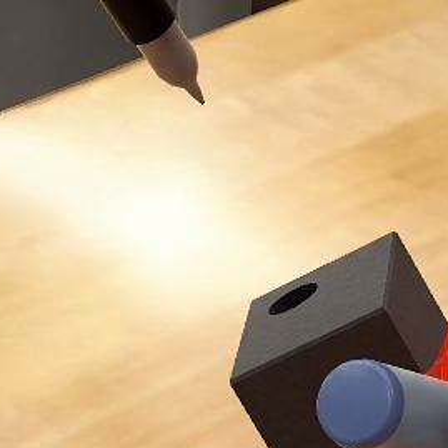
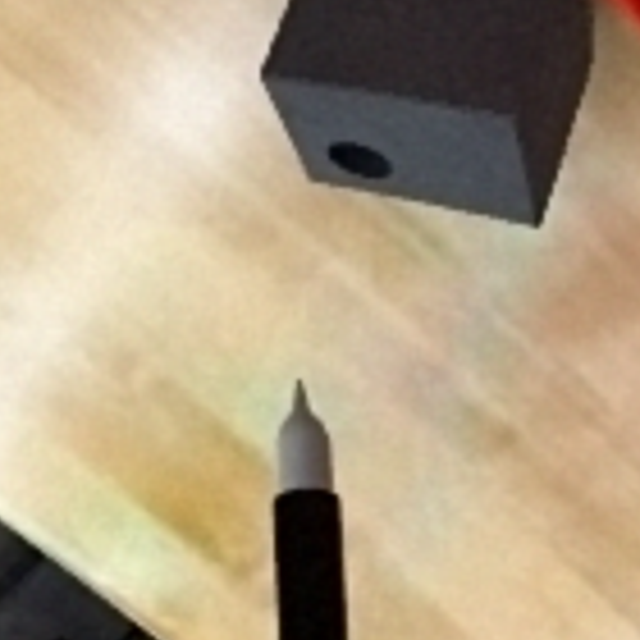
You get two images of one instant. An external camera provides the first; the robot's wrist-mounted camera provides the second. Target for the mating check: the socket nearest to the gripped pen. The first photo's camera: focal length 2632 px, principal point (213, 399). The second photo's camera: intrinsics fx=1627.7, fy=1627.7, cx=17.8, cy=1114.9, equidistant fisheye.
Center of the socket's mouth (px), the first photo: (292, 298)
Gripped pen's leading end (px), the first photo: (203, 103)
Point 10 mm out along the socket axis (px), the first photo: (258, 239)
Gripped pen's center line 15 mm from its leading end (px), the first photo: (150, 24)
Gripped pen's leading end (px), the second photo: (299, 380)
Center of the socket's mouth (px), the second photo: (359, 160)
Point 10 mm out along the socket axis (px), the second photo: (334, 229)
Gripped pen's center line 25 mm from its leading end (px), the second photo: (311, 587)
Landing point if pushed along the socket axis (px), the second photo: (382, 148)
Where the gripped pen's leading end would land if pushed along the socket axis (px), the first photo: (315, 296)
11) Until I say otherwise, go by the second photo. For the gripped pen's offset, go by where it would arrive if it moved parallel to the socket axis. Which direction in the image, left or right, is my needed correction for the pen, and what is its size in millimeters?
Left, 2 mm
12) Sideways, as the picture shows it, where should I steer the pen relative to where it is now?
Further left
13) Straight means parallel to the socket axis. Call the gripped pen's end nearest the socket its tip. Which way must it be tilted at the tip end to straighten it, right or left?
right
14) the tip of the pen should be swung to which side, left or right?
right
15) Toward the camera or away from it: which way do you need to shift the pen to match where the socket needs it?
Away
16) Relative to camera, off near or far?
Near
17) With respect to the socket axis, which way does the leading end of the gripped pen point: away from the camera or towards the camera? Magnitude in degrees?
Away, 11°
